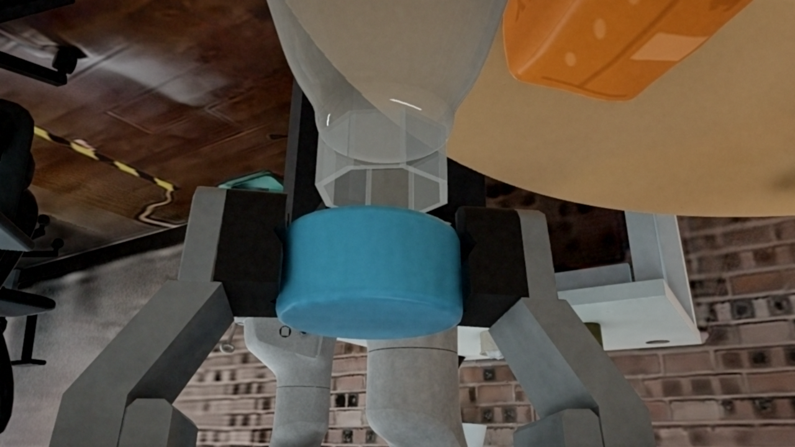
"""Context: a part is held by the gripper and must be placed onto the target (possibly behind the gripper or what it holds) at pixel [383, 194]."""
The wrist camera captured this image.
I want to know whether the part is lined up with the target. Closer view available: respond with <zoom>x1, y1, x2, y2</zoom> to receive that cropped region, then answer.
<zoom>190, 80, 510, 400</zoom>
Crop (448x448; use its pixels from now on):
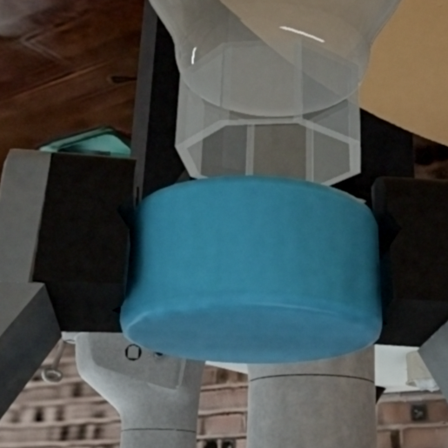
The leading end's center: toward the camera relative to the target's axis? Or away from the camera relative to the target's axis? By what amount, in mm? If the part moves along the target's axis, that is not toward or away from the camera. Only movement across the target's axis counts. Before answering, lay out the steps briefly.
Leading end at (254, 222), target at (271, 160)
Gap along the axis ≈ 9.9 mm
Pushed straight on, it lands at (256, 151)
Its miss has a component of 7.9 px toward the camera
Scale that way ≈ 3.14 px/mm
Offset = 7.9 / 3.14 = 2.5 mm
Answer: Toward, 2.5 mm
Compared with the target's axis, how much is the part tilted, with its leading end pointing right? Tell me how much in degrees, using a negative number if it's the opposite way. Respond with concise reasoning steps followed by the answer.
Leading end at (254, 222)
10 mm back along its center line: (252, 299)
If it were straight, that would be at (252, 300)
The difference has a component of 0.6 px right
At about 8.25 px/mm, that's 0.6 / 8.25 = 0.1 mm
Its rear end leans asin(0.1 / 10) = 1° that way, so its leading end points left
Answer: -1
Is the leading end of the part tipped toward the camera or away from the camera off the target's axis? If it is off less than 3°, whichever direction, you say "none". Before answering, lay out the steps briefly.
Leading end at (254, 222)
10 mm back along its center line: (252, 299)
If it were straight, that would be at (252, 300)
The difference has a component of 0.6 px toward the camera
At about 2.01 px/mm, that's 0.6 / 2.01 = 0.3 mm
Its rear end leans asin(0.3 / 10) = 2° that way, so its leading end points away from the camera
Answer: none
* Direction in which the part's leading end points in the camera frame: [0.00, -0.92, 0.39]
